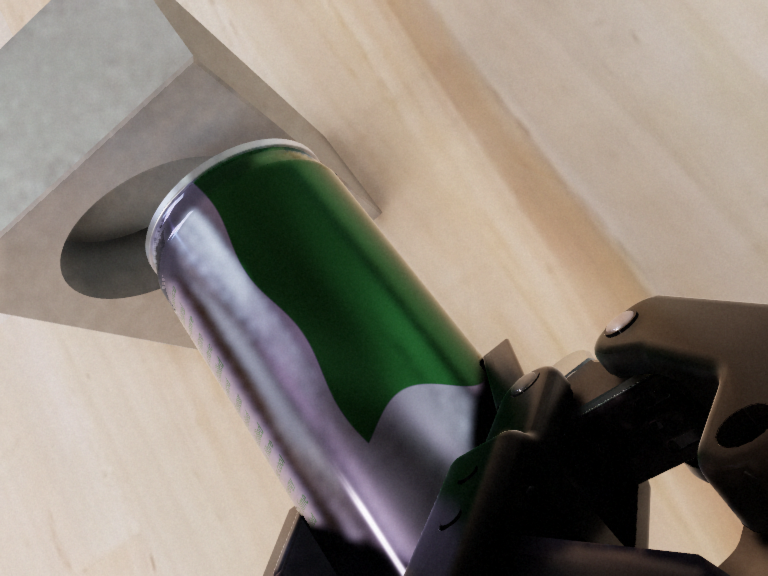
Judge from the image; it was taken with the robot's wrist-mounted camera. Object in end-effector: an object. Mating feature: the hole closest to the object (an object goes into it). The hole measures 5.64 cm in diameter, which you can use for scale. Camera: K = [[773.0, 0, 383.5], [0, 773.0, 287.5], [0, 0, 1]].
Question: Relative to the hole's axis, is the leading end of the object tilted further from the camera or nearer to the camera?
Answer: Further

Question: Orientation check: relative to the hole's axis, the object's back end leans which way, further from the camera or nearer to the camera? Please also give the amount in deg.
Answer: Nearer, 4.1°

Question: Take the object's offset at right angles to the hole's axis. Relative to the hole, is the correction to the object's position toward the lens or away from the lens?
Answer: Away from the lens

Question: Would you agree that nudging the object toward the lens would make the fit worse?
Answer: Yes

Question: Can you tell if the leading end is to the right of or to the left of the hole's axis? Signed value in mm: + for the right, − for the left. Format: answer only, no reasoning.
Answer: 18.6

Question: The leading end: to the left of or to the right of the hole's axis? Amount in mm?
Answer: Right, 18.6 mm
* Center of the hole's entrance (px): (164, 232)
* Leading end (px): (237, 214)
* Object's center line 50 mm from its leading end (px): (342, 362)
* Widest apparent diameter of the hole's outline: 214 px
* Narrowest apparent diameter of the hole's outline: 113 px
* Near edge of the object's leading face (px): (207, 159)
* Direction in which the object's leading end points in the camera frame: [-0.56, -0.72, 0.40]
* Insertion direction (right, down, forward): [-0.56, -0.76, 0.33]
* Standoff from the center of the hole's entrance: 12.6 mm
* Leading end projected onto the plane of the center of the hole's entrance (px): (214, 179)
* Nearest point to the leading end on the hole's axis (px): (186, 266)
